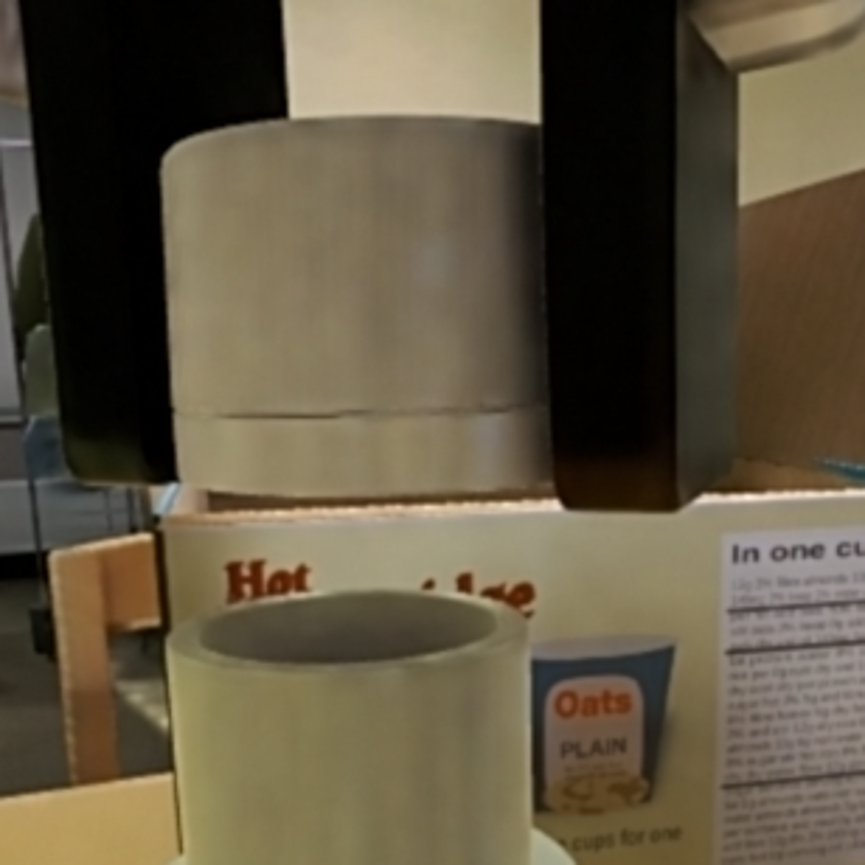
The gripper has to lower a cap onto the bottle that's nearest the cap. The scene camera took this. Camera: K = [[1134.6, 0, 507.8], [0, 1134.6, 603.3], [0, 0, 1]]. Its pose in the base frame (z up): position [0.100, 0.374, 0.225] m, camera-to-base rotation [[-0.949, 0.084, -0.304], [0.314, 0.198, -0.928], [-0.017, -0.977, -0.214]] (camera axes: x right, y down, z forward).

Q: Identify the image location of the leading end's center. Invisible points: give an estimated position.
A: (405, 469)

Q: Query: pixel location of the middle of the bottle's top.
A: (350, 623)

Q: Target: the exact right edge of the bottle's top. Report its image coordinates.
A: (528, 615)

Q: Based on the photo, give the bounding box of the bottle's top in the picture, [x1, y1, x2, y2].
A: [166, 587, 530, 672]

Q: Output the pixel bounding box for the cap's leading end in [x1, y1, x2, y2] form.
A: [179, 449, 623, 497]

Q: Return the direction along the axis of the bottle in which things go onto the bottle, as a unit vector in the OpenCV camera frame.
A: [0.02, 0.98, 0.21]

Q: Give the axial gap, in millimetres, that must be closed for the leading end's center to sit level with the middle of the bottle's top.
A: 11 mm

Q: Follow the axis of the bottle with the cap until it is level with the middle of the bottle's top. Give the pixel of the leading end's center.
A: (410, 615)

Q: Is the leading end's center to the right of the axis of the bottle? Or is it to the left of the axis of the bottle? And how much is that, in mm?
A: right, 4 mm

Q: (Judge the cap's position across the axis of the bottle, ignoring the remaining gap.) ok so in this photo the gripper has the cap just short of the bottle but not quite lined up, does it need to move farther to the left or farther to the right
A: farther to the left

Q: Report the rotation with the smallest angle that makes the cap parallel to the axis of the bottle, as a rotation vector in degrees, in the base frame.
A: [0, 0, 0]

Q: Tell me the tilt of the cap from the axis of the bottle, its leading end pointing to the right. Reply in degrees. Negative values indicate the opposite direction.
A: 0

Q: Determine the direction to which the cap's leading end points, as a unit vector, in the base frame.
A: [-0.01, 0.00, -1.00]

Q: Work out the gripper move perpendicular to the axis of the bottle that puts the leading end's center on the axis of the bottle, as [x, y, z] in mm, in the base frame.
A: [4.5, 0.6, 0.0]
